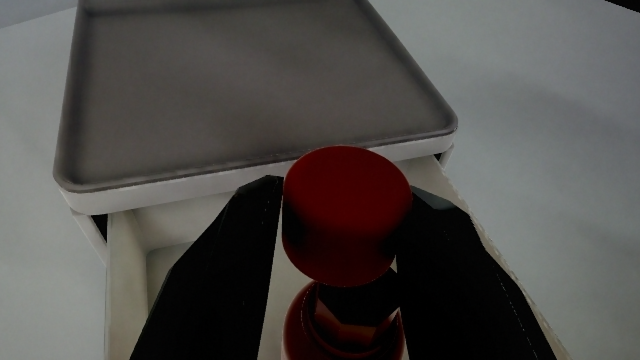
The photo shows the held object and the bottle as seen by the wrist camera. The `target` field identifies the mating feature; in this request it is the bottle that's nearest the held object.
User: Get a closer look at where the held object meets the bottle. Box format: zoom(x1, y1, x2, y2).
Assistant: zoom(210, 130, 440, 360)
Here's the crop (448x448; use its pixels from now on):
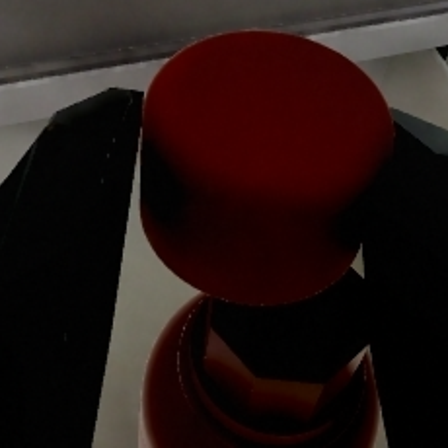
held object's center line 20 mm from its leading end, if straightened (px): (271, 113)
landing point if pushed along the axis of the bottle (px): (238, 269)
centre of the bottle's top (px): (291, 302)
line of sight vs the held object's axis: 39 degrees
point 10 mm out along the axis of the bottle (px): (302, 268)
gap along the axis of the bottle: 16.8 mm
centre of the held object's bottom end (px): (251, 208)

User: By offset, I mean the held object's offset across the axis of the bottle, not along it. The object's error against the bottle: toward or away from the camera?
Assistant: Away
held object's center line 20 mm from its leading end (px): (271, 103)
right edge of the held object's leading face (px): (362, 238)

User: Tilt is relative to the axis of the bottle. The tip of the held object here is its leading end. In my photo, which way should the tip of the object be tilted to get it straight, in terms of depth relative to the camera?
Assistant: Away from the camera

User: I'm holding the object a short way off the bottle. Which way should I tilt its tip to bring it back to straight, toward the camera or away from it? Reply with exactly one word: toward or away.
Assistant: away
